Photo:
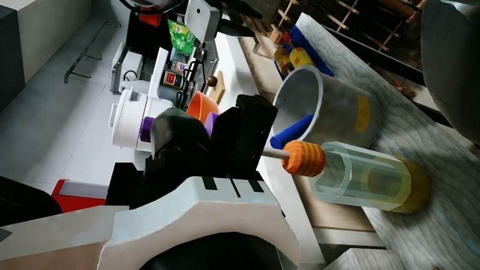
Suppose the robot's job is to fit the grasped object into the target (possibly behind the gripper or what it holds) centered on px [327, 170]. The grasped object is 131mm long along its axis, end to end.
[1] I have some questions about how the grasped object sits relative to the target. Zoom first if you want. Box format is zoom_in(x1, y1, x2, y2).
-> zoom_in(210, 60, 350, 200)
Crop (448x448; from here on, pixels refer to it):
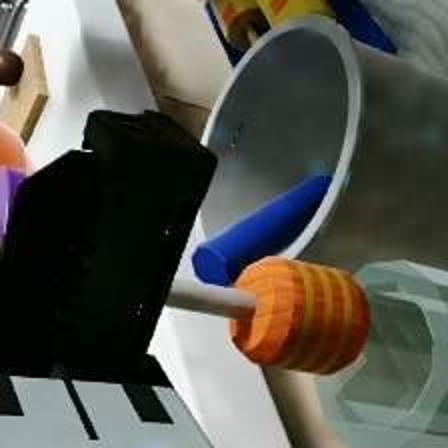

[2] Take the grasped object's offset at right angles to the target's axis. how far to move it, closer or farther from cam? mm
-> closer, 5.6 mm

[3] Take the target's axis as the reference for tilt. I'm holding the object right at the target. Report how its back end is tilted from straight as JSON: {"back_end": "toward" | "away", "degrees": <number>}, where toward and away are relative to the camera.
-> {"back_end": "away", "degrees": 5.5}

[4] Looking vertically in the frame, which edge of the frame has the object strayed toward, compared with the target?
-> The top edge

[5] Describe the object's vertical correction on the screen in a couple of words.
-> Move it down
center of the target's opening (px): [375, 354]
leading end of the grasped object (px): [343, 324]
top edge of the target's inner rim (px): [388, 283]
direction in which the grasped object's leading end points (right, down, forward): [0.94, 0.19, 0.28]
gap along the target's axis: 6.5 mm
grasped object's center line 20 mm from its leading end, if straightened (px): [276, 310]
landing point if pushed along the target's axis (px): [364, 329]
